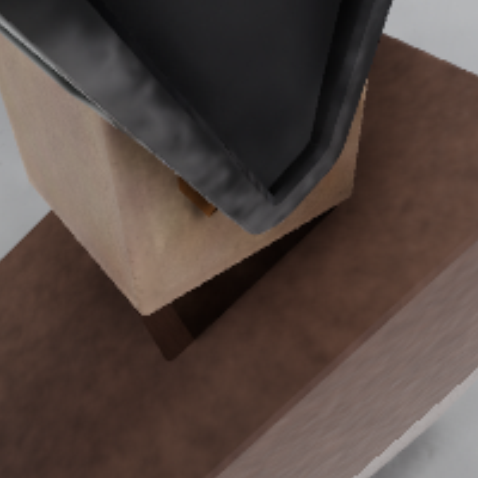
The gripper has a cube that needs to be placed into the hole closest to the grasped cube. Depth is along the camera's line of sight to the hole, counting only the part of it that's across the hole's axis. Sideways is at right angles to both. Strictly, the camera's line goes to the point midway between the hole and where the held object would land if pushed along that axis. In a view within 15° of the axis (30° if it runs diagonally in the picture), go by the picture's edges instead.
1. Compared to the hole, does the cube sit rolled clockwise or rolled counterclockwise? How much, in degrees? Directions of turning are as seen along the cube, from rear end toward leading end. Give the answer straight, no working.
Counterclockwise, 7°
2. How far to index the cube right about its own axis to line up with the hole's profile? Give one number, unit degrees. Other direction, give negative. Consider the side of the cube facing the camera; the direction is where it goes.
-7
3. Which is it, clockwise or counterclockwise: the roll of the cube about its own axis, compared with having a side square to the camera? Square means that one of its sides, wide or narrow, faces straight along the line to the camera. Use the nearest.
Counterclockwise
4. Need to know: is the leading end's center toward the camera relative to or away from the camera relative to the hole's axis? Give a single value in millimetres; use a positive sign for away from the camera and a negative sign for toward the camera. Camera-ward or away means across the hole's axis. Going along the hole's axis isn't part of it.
-3.8
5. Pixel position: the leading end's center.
(180, 190)
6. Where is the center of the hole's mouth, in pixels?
(196, 208)
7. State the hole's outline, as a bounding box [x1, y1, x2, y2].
[81, 86, 354, 364]
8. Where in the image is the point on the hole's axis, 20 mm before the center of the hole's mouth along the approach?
(113, 131)
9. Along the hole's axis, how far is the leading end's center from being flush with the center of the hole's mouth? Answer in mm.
8.8 mm
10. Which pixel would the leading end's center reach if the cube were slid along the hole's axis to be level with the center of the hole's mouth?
(212, 220)
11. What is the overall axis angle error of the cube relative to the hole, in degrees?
31°
